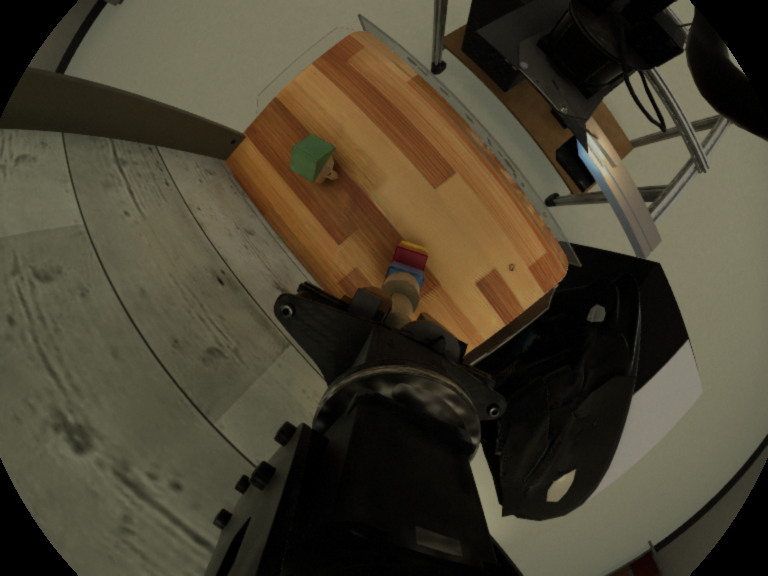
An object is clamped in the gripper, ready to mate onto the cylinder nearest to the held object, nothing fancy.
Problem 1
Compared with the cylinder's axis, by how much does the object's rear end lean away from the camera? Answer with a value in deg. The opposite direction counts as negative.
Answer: -6

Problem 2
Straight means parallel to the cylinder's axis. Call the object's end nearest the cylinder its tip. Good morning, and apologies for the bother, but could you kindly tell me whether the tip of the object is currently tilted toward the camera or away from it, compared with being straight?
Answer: Away

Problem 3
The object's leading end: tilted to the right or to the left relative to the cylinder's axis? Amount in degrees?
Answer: 3° left

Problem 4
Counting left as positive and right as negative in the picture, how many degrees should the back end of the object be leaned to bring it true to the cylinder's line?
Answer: 3°

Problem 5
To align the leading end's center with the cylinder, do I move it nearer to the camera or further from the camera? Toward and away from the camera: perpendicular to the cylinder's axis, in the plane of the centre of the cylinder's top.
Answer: Nearer
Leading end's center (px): [395, 310]
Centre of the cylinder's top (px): [398, 299]
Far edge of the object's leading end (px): [390, 326]
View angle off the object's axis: 13°
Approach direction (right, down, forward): [0.12, -0.23, 0.97]
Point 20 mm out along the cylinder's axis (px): [396, 307]
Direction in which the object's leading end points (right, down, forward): [0.04, -0.14, 0.99]
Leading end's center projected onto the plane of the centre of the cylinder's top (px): [395, 308]
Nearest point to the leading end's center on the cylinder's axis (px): [398, 300]
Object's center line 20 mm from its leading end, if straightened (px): [392, 319]
